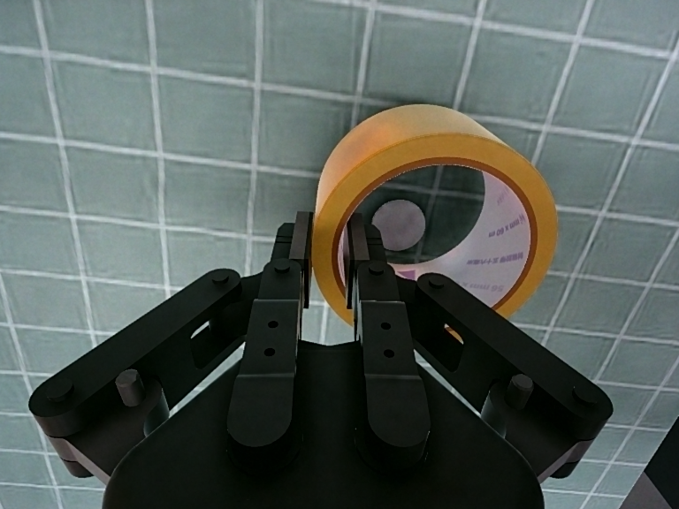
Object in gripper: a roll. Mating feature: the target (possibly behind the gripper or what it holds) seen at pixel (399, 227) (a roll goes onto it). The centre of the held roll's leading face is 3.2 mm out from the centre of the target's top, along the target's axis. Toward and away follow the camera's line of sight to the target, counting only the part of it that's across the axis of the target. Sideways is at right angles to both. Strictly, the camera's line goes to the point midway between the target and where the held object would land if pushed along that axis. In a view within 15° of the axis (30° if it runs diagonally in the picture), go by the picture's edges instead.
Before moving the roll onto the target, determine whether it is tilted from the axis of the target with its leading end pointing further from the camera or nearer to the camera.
Nearer
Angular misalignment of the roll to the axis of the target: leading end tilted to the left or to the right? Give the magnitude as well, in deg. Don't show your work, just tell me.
Right, 3°
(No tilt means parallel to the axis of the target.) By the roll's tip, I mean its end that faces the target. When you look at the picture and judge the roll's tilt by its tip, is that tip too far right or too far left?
The tip is too far right.
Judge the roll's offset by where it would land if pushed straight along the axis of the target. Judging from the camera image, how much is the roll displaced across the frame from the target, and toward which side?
10.9 mm toward the right
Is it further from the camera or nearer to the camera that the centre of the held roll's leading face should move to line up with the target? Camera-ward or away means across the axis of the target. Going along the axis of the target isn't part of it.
Further
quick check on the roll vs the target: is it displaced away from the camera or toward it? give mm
toward the camera, 11.6 mm
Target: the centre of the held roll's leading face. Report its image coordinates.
(410, 202)
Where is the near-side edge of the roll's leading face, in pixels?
(371, 115)
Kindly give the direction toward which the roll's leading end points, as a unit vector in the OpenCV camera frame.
[0.00, -0.50, 0.86]
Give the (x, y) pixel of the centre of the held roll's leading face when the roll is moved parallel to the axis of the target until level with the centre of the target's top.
(409, 200)
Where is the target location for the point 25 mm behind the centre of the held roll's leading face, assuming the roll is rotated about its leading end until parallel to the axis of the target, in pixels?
(421, 220)
